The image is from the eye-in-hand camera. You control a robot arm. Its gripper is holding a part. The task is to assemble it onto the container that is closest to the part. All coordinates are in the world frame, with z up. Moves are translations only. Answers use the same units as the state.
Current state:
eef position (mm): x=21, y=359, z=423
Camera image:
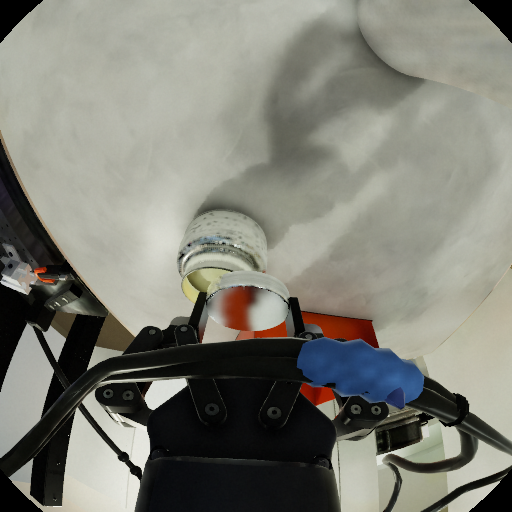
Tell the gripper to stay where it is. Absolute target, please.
x=21, y=359, z=423
